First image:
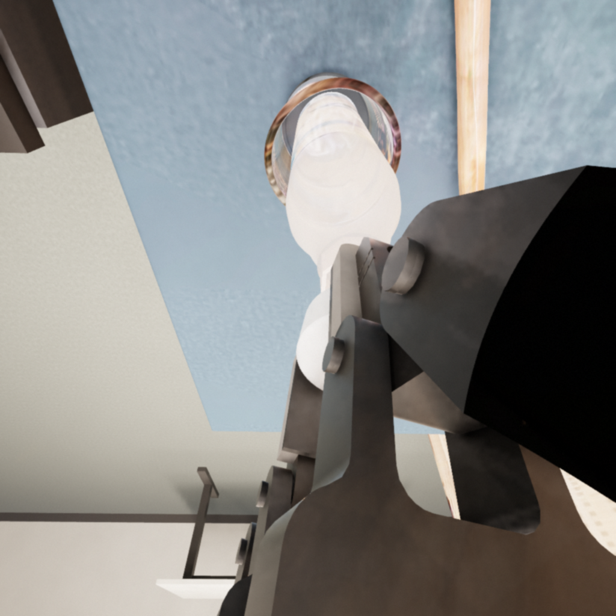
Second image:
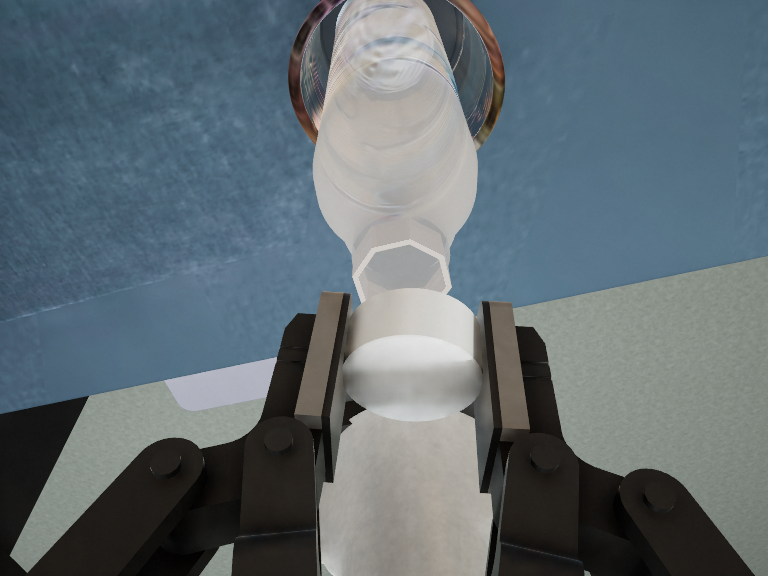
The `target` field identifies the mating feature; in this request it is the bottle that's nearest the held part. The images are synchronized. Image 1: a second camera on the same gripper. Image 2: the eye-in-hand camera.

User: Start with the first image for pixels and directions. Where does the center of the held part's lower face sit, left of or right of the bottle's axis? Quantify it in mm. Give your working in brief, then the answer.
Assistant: Leading end at (356, 328), bottle at (356, 284)
Gap along the axis ≈ 18.7 mm
Pushed straight on, it lands at (349, 288)
Its miss has a component of 7.4 px left
Scale that way ≈ 3.06 px/mm
Offset = 7.4 / 3.06 = 2.4 mm
=> 2.4 mm left

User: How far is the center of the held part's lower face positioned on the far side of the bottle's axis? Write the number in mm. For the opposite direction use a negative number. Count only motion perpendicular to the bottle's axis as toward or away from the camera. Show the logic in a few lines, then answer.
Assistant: The first image: leading end at (356, 328), bottle at (356, 284)
The second image: leading end at (413, 334), bottle at (402, 282)
Let g be the gap along the axis, d the offset away from the first image's camera, and s the offset to the right in the first image
s ≈ -2.4 mm
In the first image it looks 12.2 mm out along the axis: 0.62 g + 0.79 d + 0.01 s = 12.2
In the second image it looks 12.2 mm out along the axis: 0.57 g - 0.35 d - 0.74 s = 12.2
Solving: g = 18.8 mm, d = 0.8 mm
=> 0.8

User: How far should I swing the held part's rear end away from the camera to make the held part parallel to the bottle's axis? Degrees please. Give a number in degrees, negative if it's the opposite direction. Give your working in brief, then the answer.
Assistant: If it were straight, the held part would be seen about 46° from end-on
It's seen about 38° from end-on
Its rear end leans 46 - 38 = 8° toward the camera, so its leading end points away from the camera
=> 8

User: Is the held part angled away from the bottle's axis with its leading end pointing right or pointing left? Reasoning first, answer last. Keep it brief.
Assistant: Leading end at (356, 328)
10 mm back along its center line: (355, 351)
If it were straight, that would be at (360, 355)
The difference has a component of 4.5 px left
At about 3.85 px/mm, that's 4.5 / 3.85 = 1.2 mm
Its rear end leans asin(1.2 / 10) = 7° that way, so its leading end points right
=> right
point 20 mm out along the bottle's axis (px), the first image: (365, 328)
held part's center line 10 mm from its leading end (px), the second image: (412, 369)
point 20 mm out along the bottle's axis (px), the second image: (405, 332)
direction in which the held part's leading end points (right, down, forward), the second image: [0.07, -0.71, 0.70]
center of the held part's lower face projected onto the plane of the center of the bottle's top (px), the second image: (409, 287)

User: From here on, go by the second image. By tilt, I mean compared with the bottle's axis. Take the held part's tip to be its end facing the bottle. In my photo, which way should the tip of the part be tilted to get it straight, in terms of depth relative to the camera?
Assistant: Away from the camera

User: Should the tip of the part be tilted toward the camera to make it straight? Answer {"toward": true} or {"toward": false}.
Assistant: {"toward": false}
